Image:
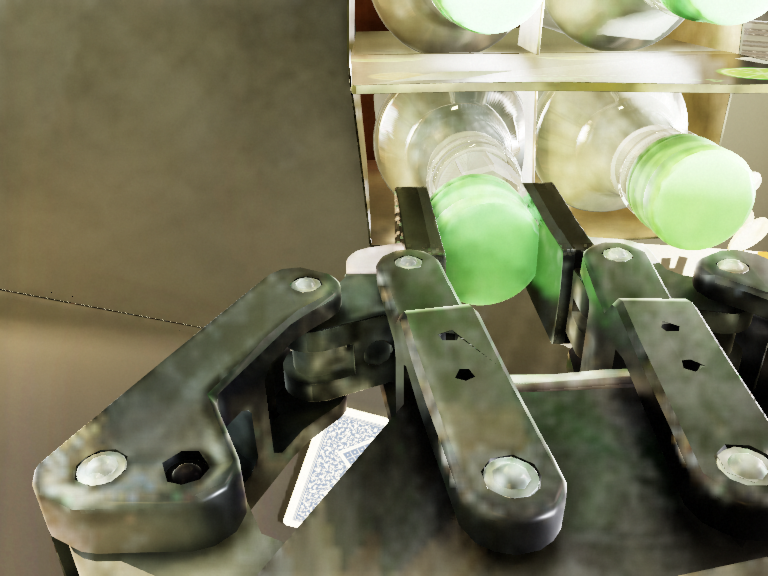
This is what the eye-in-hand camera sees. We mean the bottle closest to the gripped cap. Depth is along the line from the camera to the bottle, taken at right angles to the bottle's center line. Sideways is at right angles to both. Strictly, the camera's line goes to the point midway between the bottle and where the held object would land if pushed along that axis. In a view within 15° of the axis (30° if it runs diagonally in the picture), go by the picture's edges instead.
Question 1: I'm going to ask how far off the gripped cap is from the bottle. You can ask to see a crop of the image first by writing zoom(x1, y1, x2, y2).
zoom(400, 110, 580, 290)
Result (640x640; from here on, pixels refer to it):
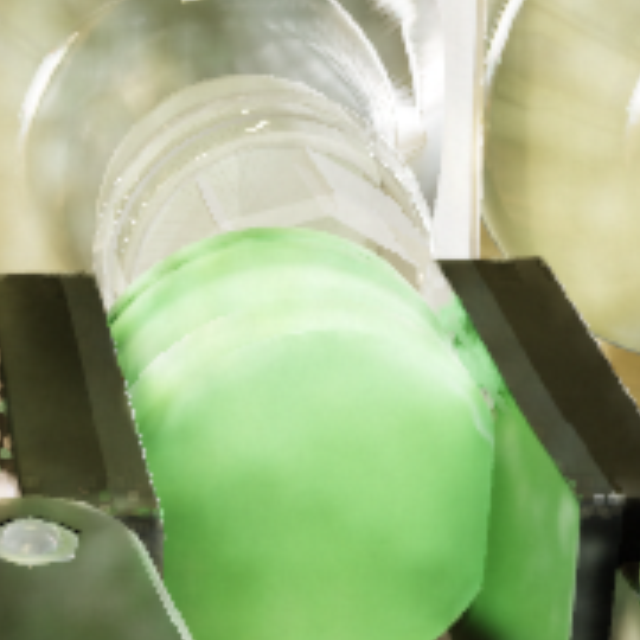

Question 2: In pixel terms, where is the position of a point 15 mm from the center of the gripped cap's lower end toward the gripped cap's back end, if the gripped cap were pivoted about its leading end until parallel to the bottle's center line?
(294, 484)

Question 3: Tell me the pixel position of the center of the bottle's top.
(306, 342)

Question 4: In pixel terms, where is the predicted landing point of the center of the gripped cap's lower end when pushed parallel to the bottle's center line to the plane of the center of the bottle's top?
(252, 389)

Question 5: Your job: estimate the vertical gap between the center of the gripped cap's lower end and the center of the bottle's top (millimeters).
2.8 mm

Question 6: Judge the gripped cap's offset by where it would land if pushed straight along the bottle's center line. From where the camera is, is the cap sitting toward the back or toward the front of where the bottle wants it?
back

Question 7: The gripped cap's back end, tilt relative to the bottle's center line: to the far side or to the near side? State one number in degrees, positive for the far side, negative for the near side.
5.2

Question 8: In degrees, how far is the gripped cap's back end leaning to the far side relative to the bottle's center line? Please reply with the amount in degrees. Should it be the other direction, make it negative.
5.2

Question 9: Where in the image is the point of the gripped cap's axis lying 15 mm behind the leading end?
(300, 503)

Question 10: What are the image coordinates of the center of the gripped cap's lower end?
(258, 403)

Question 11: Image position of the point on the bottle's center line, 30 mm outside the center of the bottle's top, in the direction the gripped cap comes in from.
(393, 506)

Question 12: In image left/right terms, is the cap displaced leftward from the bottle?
Yes

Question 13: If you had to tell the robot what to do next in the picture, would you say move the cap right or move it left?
I'd say move it right.
